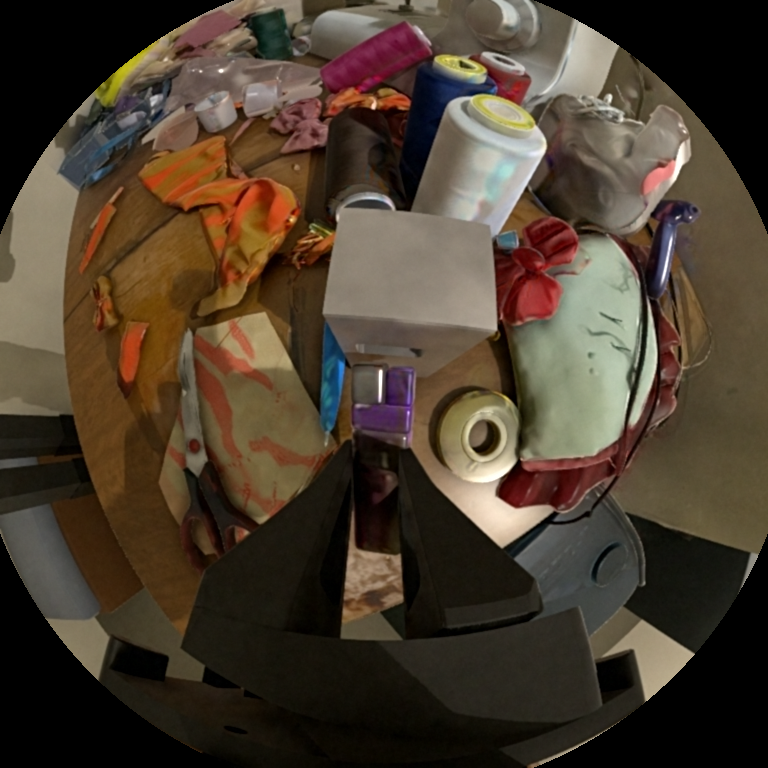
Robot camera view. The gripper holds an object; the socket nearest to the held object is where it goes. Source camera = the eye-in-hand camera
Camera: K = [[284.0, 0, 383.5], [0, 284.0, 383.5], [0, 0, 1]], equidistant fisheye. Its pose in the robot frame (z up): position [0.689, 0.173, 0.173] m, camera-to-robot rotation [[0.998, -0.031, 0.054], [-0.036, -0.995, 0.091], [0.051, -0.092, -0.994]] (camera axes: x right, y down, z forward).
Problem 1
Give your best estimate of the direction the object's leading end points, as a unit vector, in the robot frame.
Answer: [0.05, 0.96, 0.26]
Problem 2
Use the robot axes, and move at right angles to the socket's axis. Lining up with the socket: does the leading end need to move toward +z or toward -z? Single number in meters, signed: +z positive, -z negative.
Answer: -0.005
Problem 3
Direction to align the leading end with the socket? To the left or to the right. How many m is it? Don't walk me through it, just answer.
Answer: 0.002 m right
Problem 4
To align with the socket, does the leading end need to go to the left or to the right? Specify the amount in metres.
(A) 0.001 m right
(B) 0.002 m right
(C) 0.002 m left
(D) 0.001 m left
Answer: B
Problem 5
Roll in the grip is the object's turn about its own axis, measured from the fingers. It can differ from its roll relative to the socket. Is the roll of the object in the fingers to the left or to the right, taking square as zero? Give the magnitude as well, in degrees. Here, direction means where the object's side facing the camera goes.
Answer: 11 degrees left
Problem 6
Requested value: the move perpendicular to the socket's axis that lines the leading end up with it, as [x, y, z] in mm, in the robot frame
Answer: [2.3, -0.3, -5.4]
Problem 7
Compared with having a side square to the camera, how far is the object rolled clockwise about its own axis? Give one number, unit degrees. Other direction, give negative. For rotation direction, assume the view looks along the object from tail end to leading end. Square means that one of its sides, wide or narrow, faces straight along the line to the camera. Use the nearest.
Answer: -11
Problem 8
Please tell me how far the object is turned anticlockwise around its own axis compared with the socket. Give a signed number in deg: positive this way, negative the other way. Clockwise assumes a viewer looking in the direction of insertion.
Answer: 12
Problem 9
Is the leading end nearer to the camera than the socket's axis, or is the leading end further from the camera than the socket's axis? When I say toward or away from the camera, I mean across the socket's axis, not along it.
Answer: nearer
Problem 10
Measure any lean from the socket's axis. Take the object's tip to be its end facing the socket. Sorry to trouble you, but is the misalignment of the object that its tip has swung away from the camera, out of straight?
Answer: No
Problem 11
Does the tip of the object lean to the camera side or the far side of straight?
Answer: It leans to the camera side, by 15°.
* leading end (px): (383, 363)
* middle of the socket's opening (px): (390, 351)
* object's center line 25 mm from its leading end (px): (381, 430)
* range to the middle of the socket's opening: 10.7 cm
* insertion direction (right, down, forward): [0.08, -0.99, 0.10]
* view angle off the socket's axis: 78 degrees
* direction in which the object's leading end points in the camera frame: [0.03, -0.99, -0.17]
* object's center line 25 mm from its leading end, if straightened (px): (378, 434)
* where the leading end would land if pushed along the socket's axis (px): (384, 347)
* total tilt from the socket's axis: 16 degrees
